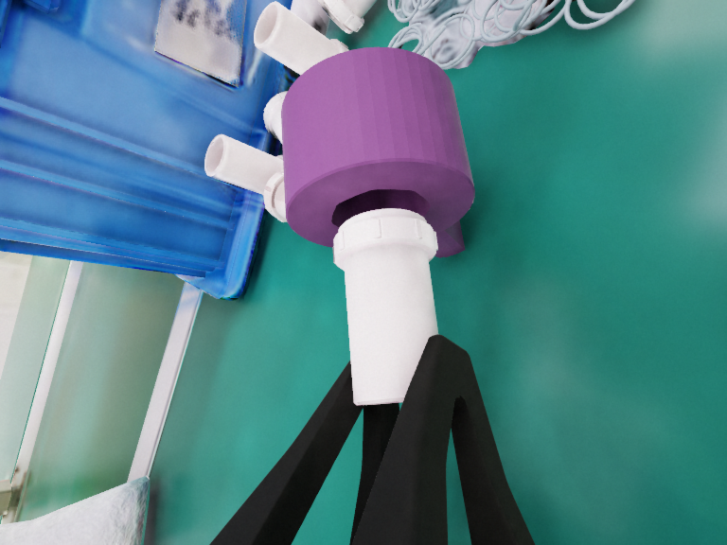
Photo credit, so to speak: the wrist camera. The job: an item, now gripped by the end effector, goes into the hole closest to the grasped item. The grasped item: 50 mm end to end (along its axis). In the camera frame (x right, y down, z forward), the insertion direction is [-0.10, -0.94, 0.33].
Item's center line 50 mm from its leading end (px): [400, 400]
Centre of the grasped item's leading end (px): [382, 227]
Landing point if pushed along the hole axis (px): [379, 206]
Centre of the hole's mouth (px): [380, 214]
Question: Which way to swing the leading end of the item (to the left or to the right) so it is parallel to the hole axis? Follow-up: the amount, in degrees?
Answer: Left, 1.1°
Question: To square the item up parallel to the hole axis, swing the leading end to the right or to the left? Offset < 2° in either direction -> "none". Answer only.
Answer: none
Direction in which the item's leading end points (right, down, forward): [-0.08, -0.95, 0.31]
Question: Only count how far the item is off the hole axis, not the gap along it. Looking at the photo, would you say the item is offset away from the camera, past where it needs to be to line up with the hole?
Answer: No
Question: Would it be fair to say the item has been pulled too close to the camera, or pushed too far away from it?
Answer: pulled
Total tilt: 1.3°
